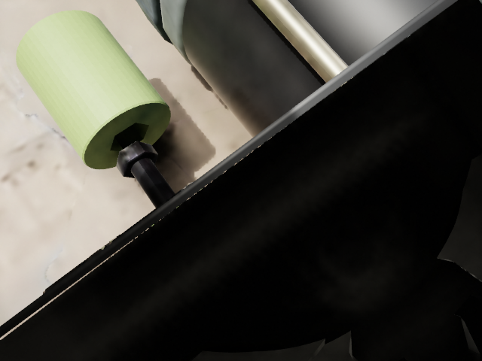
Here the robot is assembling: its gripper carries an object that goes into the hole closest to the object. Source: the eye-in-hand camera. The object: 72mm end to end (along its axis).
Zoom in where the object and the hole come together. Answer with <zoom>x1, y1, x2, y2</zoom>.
<zoom>60, 90, 170, 200</zoom>
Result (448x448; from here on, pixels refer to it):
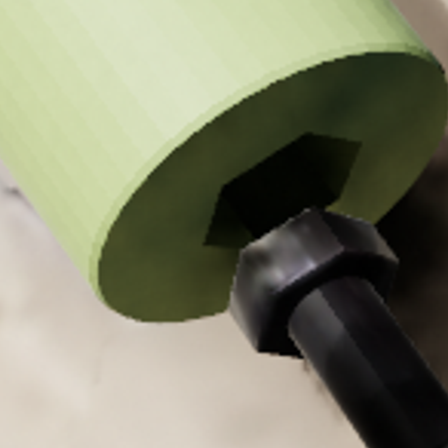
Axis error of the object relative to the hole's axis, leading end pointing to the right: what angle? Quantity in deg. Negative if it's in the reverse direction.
+1
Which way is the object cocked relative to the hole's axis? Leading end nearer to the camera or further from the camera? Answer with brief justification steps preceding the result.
If it were straight, the object would be seen about 66° from end-on
It's seen about 56° from end-on
Its tail end leans 66 - 56 = 10° nearer to the camera, so its leading end points further from the camera
Answer: Further
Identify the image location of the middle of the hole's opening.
(283, 193)
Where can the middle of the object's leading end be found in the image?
(297, 261)
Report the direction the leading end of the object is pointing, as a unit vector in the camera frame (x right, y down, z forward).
[-0.58, -0.72, 0.38]
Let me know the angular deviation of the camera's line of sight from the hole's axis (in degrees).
64
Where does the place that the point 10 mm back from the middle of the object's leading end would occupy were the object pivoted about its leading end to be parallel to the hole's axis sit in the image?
(367, 357)
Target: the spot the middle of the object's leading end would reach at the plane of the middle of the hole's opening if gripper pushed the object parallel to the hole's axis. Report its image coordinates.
(271, 226)
